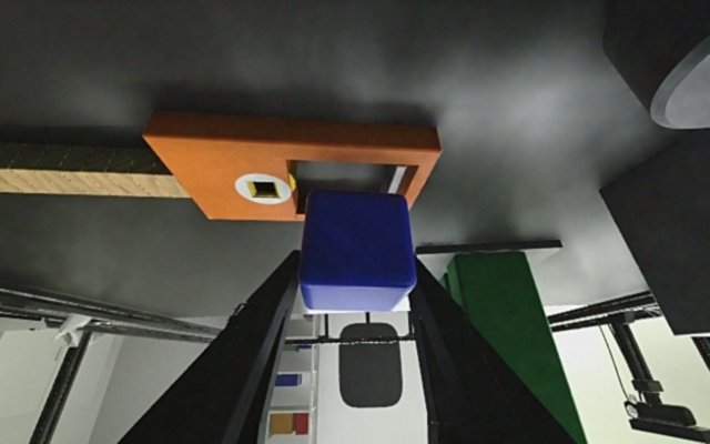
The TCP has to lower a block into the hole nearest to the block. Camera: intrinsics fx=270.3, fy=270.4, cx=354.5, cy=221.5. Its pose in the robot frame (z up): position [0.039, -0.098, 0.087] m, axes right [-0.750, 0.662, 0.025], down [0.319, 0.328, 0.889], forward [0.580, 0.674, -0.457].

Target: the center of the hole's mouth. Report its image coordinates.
(349, 193)
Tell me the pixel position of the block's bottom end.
(354, 213)
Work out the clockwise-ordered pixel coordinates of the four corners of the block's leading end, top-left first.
(310, 185), (406, 191), (387, 234), (313, 231)
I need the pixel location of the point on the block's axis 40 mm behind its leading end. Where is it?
(354, 299)
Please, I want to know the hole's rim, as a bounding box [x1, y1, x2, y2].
[284, 159, 418, 216]
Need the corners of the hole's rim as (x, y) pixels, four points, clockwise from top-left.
(284, 159), (418, 165), (394, 216), (295, 213)
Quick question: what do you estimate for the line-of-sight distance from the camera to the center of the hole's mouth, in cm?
13.2 cm
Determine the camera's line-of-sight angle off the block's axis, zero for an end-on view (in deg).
57°
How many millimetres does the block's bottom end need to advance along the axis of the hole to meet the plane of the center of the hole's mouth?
11.4 mm
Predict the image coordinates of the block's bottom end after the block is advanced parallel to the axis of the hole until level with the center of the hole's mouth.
(353, 192)
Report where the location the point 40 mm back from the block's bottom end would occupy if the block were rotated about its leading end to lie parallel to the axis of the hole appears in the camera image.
(356, 301)
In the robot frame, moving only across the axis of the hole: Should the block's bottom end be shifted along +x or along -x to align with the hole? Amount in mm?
+x, 1.7 mm
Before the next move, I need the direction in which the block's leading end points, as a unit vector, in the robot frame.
[0.03, 0.07, -1.00]
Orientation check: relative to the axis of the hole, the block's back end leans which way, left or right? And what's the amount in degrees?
Left, 1°
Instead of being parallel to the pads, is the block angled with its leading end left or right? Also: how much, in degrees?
Left, 1°
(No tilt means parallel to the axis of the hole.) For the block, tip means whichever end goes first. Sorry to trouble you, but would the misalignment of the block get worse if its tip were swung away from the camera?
Yes
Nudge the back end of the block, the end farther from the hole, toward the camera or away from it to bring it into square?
Away from it
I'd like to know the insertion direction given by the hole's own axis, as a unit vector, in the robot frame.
[0.00, 0.00, -1.00]
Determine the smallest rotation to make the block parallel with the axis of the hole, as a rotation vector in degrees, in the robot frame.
[-4, 2, 0]
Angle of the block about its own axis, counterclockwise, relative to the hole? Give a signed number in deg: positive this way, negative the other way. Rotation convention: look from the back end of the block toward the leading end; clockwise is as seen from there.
0
